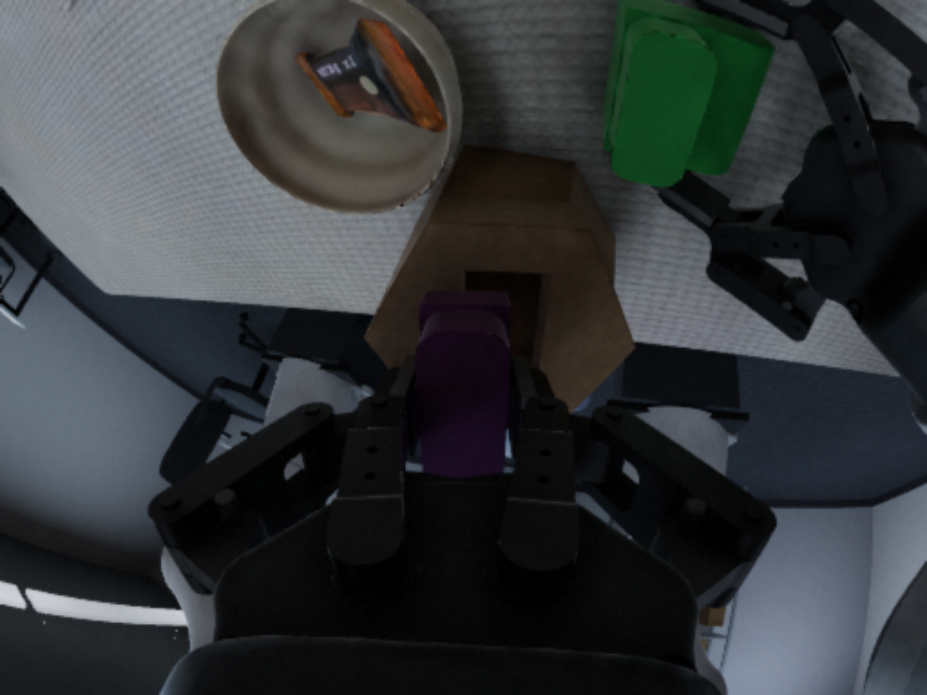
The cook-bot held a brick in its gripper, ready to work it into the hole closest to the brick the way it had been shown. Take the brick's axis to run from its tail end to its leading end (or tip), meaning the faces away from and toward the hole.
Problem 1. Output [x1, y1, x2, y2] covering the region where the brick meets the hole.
[310, 140, 630, 460]
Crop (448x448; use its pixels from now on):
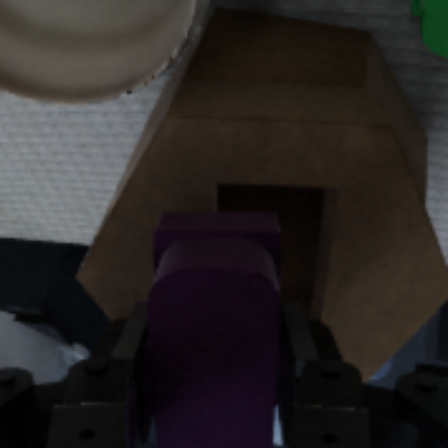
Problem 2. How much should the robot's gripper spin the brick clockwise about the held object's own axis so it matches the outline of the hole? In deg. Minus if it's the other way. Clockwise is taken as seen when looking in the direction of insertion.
1.0
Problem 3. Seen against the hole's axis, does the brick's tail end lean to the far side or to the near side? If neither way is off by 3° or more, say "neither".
near side
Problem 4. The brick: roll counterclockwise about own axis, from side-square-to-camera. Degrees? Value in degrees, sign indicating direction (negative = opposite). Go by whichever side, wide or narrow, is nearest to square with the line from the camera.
2.7
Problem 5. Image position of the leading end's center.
(218, 317)
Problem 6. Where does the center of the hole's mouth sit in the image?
(269, 285)
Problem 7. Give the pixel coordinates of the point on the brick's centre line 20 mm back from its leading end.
(216, 352)
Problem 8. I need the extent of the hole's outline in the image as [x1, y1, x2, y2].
[211, 183, 338, 367]
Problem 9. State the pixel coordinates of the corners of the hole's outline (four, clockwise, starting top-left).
(213, 183), (338, 188), (313, 367), (211, 363)
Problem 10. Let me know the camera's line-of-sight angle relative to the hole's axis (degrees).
34.0
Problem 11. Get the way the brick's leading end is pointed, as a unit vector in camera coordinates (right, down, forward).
[0.03, -0.39, 0.92]
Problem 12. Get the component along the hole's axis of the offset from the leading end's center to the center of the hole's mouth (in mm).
17.3
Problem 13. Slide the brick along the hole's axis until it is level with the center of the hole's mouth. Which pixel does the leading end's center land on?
(221, 284)
